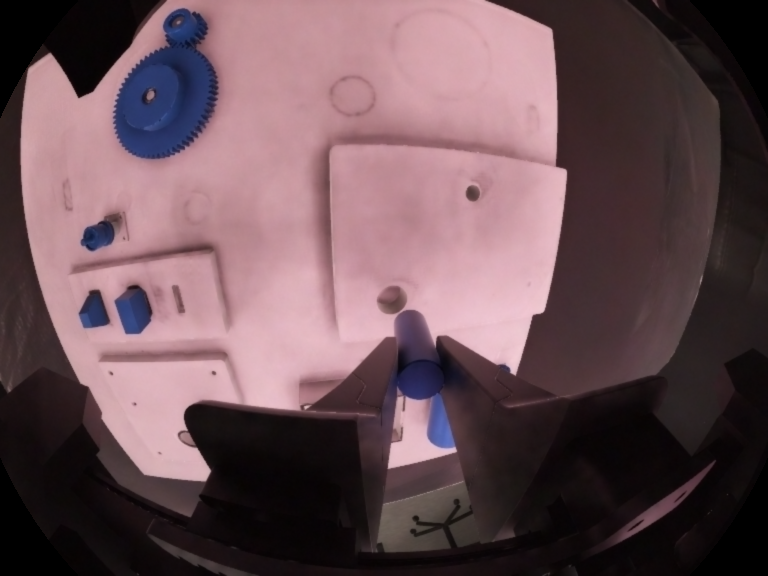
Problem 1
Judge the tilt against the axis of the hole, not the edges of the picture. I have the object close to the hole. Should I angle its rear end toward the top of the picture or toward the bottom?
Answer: Bottom

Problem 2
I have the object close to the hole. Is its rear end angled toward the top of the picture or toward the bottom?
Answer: Top

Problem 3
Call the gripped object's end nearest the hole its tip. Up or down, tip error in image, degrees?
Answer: Down 8°

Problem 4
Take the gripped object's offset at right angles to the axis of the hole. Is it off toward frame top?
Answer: No

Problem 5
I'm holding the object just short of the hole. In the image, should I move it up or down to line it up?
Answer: up

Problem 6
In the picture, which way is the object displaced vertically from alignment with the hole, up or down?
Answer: Down

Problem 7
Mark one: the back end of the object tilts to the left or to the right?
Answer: left

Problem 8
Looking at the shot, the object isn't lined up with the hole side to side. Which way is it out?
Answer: Right

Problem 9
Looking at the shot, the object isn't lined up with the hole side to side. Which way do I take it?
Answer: Left
